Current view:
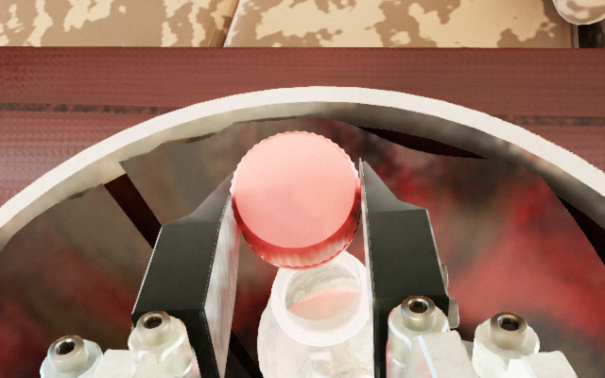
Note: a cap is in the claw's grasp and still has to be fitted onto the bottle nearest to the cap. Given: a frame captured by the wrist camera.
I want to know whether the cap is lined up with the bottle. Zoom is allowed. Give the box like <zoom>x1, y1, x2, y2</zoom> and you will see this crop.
<zoom>170, 108, 440, 378</zoom>
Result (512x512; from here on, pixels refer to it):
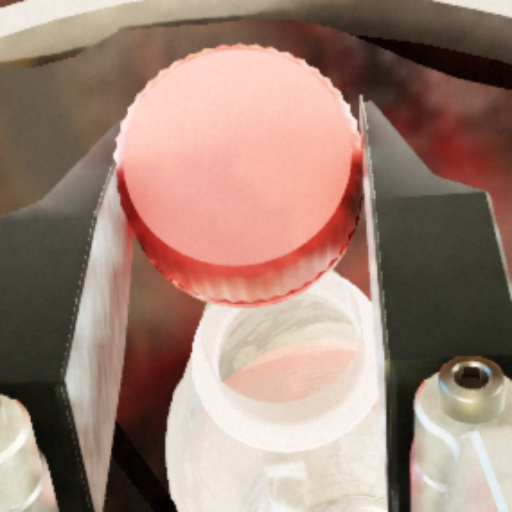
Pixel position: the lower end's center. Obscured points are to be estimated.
[245, 195]
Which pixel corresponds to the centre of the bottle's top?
[288, 352]
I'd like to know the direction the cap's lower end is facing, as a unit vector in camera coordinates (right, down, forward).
[0.06, 0.32, 0.95]
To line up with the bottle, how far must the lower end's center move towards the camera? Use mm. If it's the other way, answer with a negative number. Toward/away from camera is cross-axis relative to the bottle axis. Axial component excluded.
4
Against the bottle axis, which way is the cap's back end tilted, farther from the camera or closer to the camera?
closer
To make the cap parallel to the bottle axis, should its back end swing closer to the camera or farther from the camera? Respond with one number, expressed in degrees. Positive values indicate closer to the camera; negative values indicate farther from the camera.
-15
